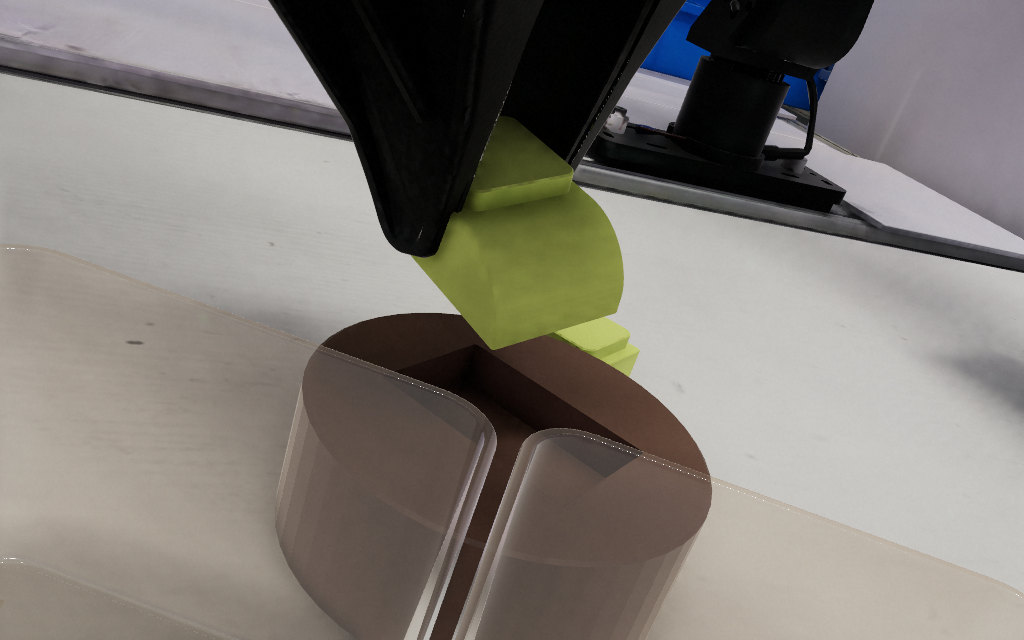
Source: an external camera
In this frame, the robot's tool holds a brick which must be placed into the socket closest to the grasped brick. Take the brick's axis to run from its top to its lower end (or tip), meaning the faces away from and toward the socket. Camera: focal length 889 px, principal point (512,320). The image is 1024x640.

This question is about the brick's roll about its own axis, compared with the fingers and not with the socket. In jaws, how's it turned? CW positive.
+12°
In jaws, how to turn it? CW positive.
-12°
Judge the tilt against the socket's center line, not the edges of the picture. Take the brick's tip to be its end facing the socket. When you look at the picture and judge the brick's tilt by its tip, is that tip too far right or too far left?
The tip is too far right.
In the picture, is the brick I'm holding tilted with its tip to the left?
No
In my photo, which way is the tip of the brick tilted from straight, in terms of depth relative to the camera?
Away from the camera
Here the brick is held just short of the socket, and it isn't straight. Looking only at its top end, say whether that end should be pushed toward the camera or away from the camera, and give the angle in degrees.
Away from the camera, 14°
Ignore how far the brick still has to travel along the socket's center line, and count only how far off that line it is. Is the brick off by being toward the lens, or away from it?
Away from the lens, 16.0 mm.
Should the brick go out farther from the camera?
No
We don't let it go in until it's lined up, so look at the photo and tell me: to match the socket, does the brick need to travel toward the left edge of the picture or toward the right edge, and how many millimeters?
Toward the right edge, 14.1 mm
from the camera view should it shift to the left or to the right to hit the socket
to the right
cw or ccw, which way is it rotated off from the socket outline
cw
